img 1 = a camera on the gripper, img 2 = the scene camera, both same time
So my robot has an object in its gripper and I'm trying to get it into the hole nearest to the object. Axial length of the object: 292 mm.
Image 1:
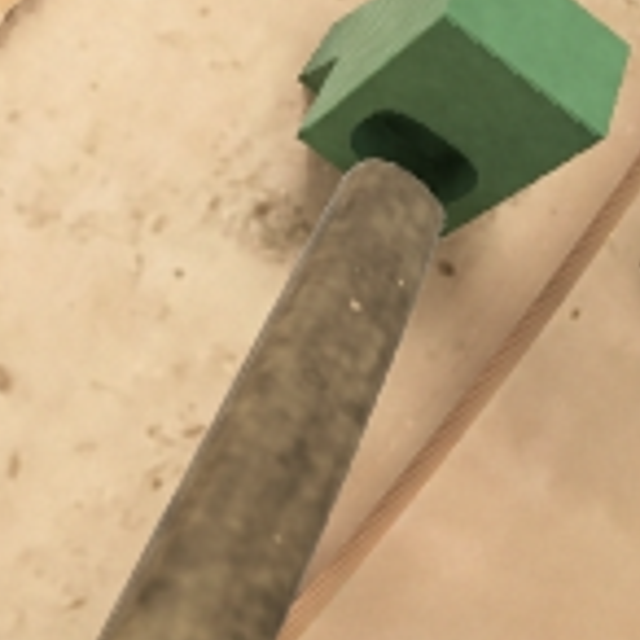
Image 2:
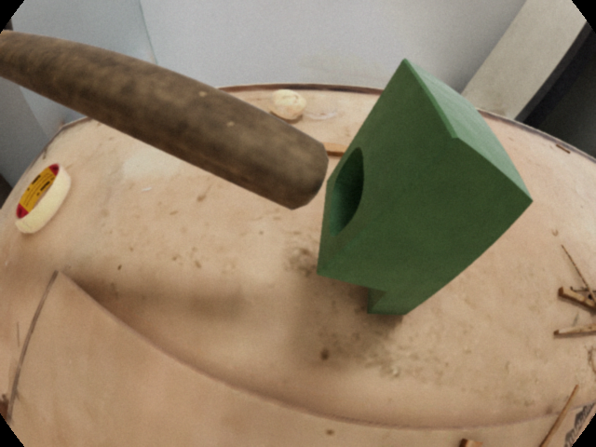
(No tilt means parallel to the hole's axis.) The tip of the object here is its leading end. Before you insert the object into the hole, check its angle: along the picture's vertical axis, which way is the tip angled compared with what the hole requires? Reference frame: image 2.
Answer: Down
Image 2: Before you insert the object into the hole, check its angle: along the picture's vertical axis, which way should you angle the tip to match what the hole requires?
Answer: Up
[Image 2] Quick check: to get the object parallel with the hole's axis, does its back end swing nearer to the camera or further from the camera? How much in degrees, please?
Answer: further, 4°
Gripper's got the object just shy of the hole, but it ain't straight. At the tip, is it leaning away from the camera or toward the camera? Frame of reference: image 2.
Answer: Away
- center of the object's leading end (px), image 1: [397, 192]
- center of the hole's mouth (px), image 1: [412, 159]
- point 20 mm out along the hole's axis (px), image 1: [383, 224]
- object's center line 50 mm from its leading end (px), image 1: [323, 354]
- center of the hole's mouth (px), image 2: [345, 190]
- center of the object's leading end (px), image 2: [316, 180]
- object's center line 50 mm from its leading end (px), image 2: [175, 112]
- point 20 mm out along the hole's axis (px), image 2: [287, 169]
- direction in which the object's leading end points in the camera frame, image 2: [0.87, 0.41, 0.27]
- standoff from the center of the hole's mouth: 10.2 mm
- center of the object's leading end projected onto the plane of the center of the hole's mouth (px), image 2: [344, 190]
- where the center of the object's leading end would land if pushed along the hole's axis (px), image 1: [411, 159]
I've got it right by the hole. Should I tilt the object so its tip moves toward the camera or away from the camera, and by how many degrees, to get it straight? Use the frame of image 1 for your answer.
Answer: Tip toward the camera, 9°
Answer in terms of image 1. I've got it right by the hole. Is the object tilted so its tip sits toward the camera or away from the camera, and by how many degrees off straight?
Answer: Tip away from the camera, 9°
